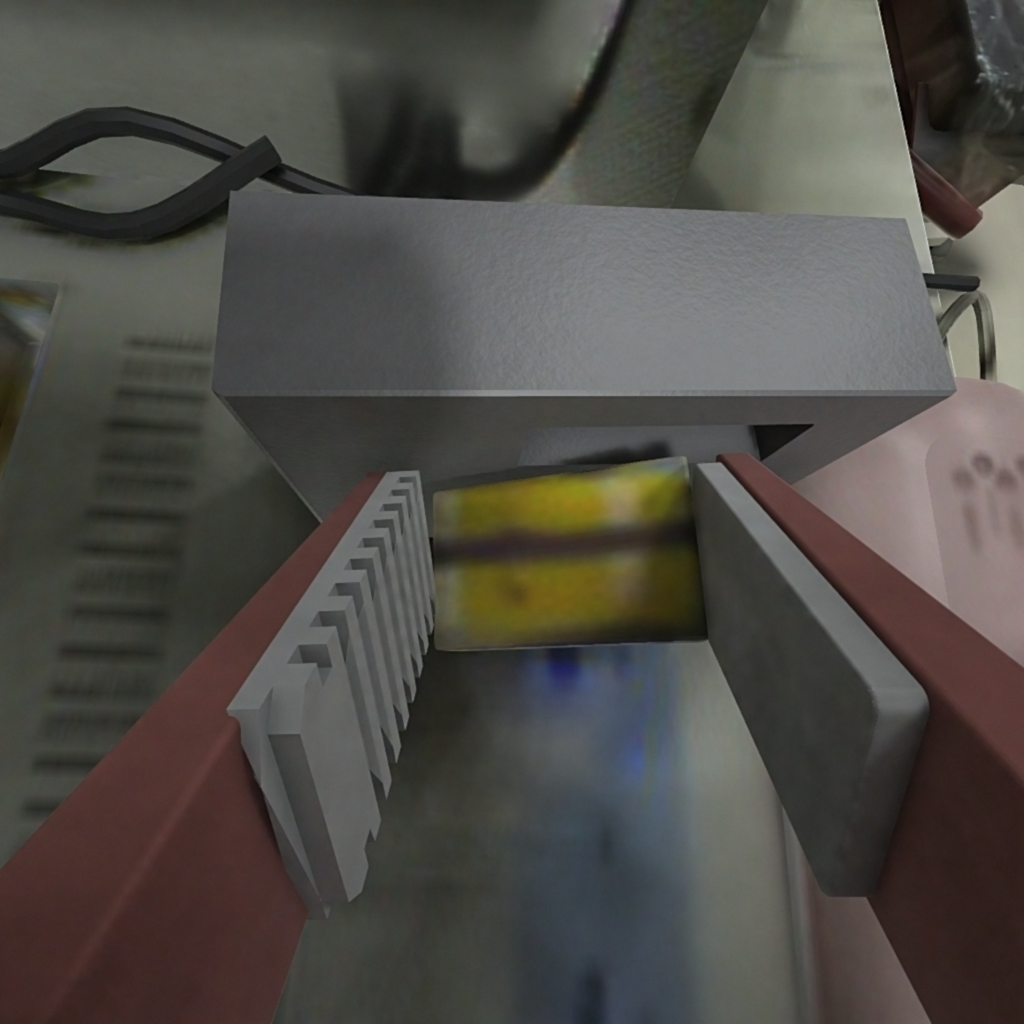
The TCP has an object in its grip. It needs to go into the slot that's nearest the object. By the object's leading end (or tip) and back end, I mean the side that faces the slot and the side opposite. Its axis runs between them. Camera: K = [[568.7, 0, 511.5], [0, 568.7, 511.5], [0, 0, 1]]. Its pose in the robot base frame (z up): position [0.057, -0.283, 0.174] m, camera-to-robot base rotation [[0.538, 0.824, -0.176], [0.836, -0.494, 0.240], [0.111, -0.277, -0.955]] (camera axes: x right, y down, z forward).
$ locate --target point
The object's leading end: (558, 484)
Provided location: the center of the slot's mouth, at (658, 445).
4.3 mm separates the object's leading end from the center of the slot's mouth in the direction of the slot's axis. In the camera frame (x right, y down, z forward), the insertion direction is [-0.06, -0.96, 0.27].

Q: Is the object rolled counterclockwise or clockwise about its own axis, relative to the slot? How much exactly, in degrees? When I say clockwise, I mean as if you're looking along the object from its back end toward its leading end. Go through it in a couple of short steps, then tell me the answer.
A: Across its leading end, its midline runs from (443, 500) to (685, 466)
Matched to the slot, that would run from (434, 486) to (676, 482)
So it's rolled about 22° counterclockwise
So: counterclockwise, 22°

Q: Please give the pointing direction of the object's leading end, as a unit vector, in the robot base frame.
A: [-0.87, 0.49, 0.01]

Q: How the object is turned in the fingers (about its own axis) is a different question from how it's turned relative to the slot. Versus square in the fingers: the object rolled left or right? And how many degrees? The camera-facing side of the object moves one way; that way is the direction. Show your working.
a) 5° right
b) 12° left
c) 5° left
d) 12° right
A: Across its leading end, its midline runs from (443, 500) to (685, 466)
Square in the fingers, that would run from (436, 493) to (682, 475)
So it's rolled about 12° left
So: b

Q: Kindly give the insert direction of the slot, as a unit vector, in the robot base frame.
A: [-0.87, 0.49, 0.00]

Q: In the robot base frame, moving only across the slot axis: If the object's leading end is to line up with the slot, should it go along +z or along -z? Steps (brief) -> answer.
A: Move right ≈ 14.4 mm, along [0.47, 0.83, 0.31]
Move to the far side ≈ 1.2 mm, along [0.15, 0.27, -0.95]
z: 14.4 × 0.31 + 1.2 × -0.95 = 3.3 mm
So: +z

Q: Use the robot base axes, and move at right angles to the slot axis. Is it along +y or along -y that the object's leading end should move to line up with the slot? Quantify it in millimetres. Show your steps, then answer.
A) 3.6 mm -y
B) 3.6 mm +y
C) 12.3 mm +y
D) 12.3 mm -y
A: Move right ≈ 14.4 mm, along [0.47, 0.83, 0.31]
Move to the far side ≈ 1.2 mm, along [0.15, 0.27, -0.95]
y: 14.4 × 0.83 + 1.2 × 0.27 = 12.3 mm
So: C

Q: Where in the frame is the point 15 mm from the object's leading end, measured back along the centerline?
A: (567, 590)

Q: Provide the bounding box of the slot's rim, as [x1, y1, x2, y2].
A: [517, 423, 816, 465]

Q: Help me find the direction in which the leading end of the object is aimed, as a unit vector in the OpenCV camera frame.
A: [-0.06, -0.96, 0.26]

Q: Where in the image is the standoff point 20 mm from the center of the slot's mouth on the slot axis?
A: (678, 587)

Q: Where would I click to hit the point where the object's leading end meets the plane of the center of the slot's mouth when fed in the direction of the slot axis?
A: (556, 455)

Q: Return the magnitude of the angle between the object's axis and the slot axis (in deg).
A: 1°
